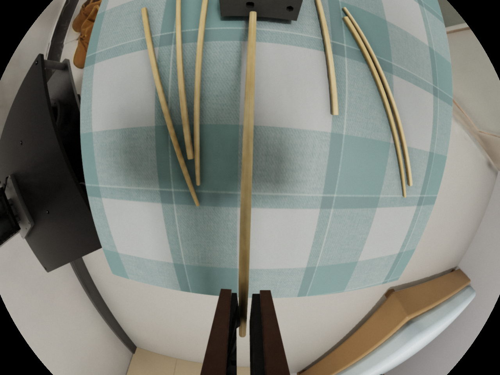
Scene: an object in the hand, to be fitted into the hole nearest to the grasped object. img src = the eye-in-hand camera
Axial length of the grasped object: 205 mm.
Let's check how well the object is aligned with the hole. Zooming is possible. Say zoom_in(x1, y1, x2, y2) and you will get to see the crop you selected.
zoom_in(200, 0, 300, 100)
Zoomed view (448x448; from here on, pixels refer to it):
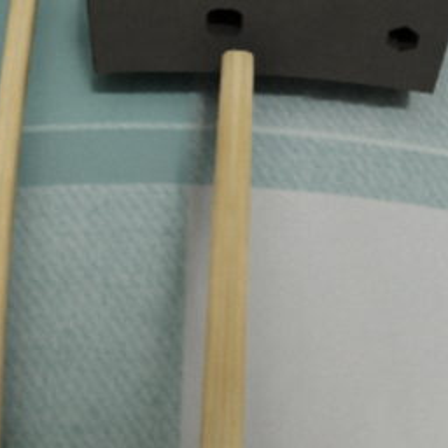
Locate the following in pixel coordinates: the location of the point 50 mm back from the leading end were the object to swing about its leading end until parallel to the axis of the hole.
(229, 249)
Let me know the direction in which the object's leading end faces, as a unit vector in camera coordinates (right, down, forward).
[0.03, -0.99, 0.11]
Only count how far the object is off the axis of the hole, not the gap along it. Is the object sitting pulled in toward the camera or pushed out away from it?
Pushed out away from the camera, 5.2 mm.
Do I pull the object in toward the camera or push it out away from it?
Pull it in toward the camera, 5.2 mm.
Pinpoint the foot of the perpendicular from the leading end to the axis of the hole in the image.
(223, 36)
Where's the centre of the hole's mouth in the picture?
(224, 22)
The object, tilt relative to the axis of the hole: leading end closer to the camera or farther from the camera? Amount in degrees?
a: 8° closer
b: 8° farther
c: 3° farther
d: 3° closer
c
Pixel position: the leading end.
(237, 60)
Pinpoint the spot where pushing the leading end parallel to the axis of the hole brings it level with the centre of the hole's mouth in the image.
(238, 46)
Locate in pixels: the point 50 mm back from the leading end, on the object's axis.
(229, 238)
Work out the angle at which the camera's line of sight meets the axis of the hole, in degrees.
30°
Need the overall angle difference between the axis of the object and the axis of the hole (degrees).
3°
